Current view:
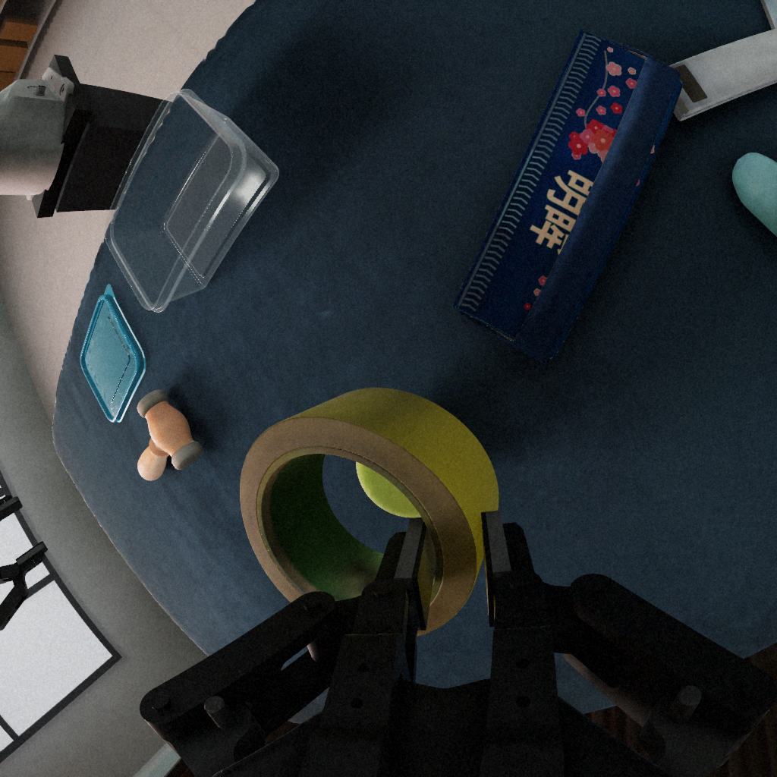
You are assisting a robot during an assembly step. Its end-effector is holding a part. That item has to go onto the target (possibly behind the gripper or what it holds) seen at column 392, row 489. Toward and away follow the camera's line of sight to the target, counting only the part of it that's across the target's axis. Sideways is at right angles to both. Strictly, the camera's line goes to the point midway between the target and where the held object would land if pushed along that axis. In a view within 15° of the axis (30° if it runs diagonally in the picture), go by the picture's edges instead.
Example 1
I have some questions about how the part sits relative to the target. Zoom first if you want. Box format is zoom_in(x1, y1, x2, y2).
zoom_in(270, 330, 570, 630)
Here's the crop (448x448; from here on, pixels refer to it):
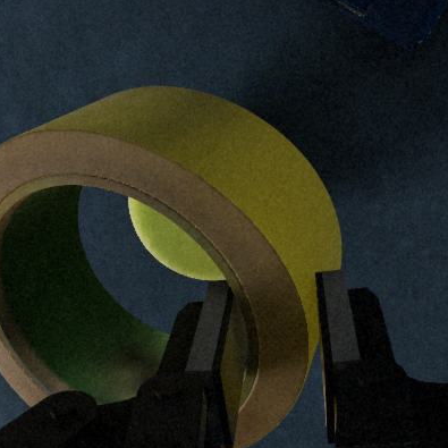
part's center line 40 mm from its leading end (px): (120, 306)
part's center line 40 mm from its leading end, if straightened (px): (123, 319)

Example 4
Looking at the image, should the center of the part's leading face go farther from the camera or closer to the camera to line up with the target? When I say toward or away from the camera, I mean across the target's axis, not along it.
farther

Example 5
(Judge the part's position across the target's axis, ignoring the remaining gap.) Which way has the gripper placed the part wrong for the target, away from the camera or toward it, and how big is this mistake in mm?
Toward the camera, 3.4 mm.
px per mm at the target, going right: 3.0

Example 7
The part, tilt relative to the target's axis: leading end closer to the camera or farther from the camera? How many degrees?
farther, 5°

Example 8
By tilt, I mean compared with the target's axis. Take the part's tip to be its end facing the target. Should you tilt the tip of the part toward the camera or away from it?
toward
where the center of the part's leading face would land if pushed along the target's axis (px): (187, 231)
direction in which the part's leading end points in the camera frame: [0.39, -0.20, 0.90]
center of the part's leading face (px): (178, 243)
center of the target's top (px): (183, 238)
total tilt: 6°
